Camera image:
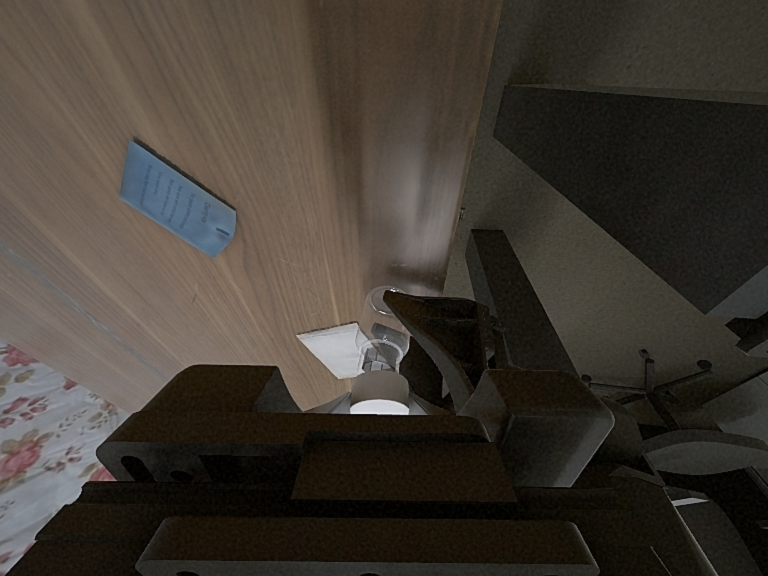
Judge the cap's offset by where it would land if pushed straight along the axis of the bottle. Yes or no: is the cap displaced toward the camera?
Yes
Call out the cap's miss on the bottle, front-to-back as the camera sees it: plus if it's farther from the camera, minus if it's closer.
-18 mm
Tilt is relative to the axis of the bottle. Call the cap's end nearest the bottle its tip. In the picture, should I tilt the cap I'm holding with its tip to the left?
No
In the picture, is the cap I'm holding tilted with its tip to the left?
Yes
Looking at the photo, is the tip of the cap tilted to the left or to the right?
To the left.
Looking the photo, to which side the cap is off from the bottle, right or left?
Right
